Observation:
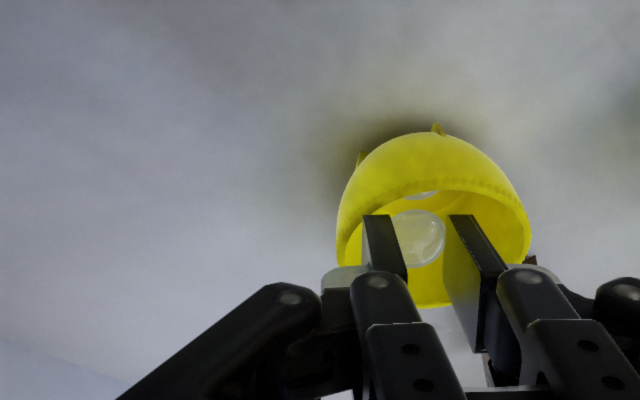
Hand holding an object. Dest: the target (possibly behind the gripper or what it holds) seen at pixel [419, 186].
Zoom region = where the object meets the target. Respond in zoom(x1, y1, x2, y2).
zoom(300, 100, 490, 290)
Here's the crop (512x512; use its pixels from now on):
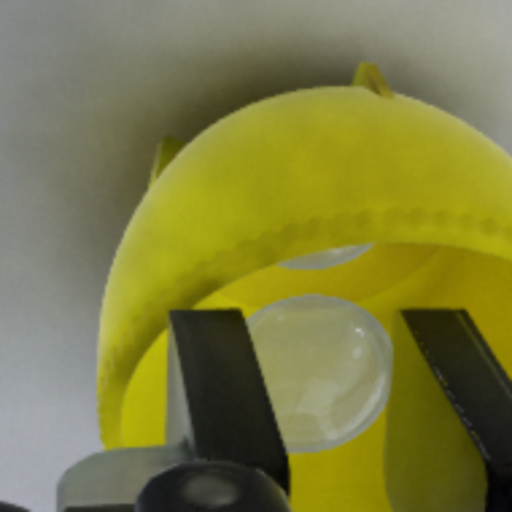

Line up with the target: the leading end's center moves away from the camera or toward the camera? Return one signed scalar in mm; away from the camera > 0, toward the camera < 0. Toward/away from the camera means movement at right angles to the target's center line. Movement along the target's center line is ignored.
7.4

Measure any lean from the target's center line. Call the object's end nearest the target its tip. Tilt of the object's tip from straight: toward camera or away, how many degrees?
Away, 7.6°

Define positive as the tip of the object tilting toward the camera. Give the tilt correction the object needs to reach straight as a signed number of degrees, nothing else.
7.6

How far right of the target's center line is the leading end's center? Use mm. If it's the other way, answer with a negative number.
-5.0

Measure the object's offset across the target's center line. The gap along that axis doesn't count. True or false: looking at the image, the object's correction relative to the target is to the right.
True

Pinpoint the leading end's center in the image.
(301, 359)

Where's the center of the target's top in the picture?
(320, 233)

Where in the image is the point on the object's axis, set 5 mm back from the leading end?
(308, 390)

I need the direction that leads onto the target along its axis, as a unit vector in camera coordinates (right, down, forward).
[-0.04, -0.71, 0.71]

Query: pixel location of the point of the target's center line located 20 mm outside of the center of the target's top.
(347, 357)

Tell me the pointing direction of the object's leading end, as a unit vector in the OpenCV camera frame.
[-0.03, -0.61, 0.79]

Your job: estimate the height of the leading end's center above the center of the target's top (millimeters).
25.5

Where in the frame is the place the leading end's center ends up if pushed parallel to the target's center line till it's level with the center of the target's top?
(270, 197)

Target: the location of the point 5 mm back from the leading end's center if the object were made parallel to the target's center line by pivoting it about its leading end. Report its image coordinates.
(308, 395)
